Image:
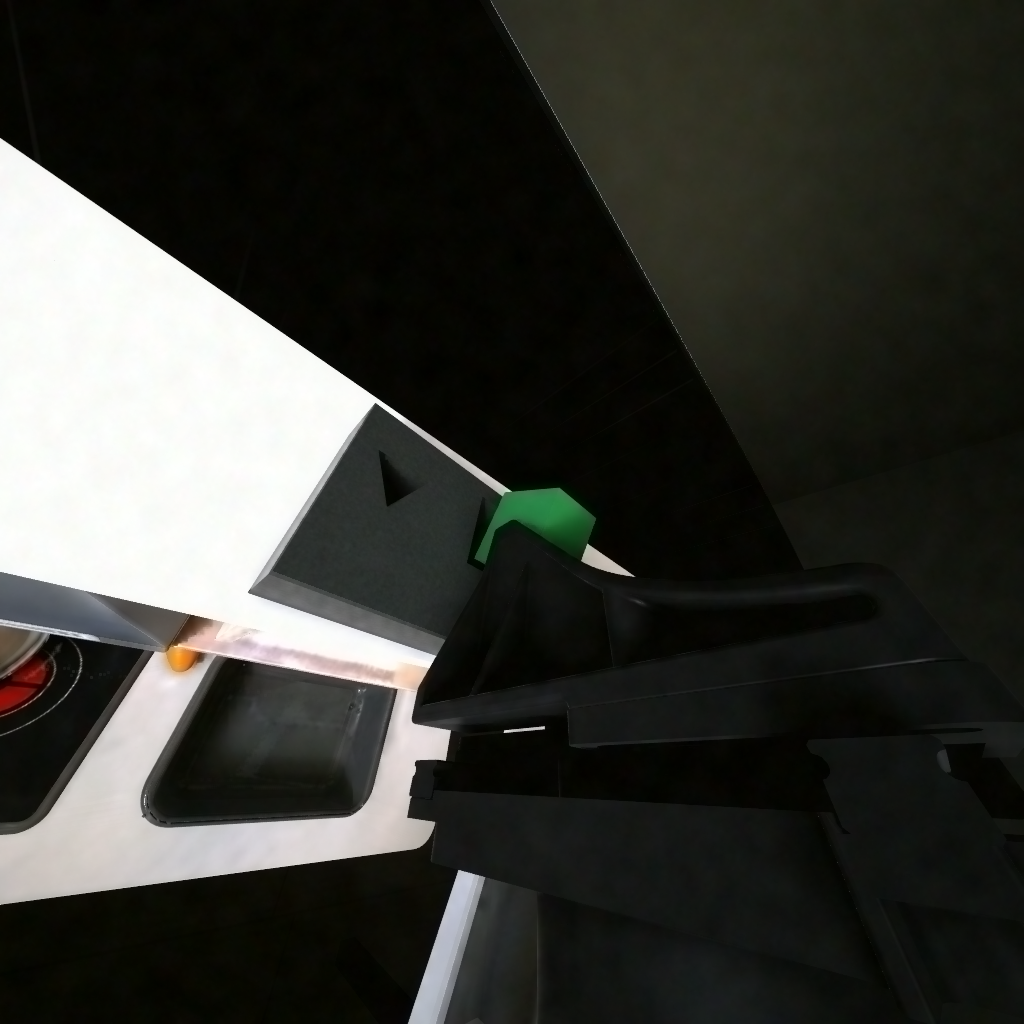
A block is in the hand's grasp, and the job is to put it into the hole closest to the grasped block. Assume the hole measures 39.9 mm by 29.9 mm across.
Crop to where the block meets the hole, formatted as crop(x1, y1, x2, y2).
crop(420, 450, 580, 610)
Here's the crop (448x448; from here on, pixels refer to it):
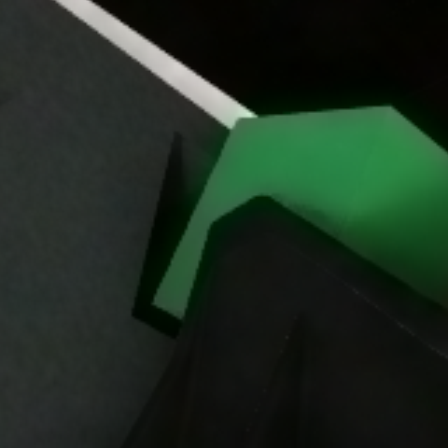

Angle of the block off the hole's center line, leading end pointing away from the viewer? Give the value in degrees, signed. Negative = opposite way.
17

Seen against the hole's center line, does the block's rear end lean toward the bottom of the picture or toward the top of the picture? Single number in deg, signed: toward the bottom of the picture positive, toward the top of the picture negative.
16

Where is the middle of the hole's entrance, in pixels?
(215, 254)

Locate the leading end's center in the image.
(249, 241)

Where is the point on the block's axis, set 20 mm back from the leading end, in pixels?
(320, 249)

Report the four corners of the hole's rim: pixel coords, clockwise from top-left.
(175, 130), (281, 205), (257, 384), (131, 315)

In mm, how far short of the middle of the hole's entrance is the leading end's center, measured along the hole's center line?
8.8 mm

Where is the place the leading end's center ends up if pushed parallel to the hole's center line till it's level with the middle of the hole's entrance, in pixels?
(216, 255)

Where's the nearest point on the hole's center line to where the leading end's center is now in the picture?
(248, 240)
